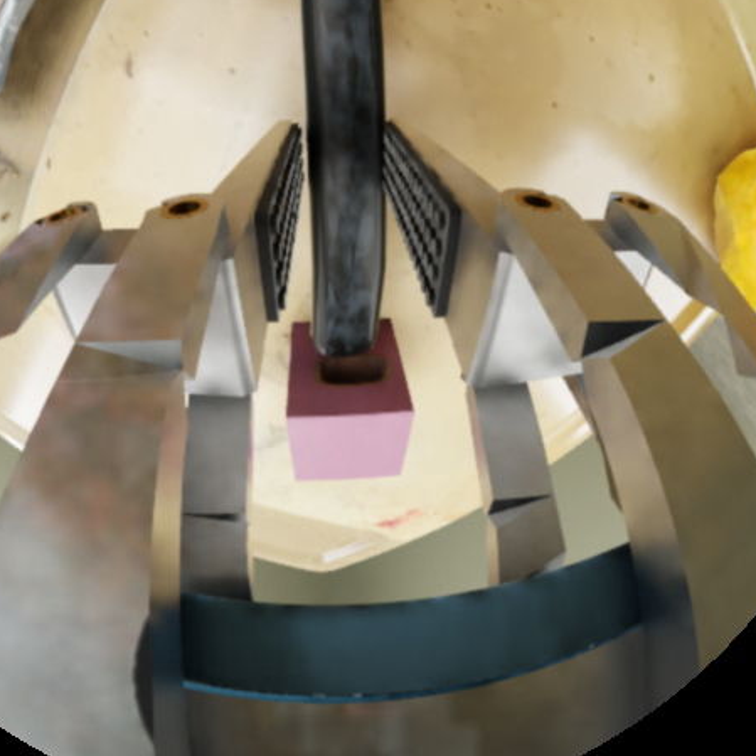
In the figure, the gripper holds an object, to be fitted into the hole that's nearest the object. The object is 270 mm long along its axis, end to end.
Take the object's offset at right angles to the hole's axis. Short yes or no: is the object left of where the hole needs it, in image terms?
Yes
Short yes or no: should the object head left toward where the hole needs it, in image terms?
No
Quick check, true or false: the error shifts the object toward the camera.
False
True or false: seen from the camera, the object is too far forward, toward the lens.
False
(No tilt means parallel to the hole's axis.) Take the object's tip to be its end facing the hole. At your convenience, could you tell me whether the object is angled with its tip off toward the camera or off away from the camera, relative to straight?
Away
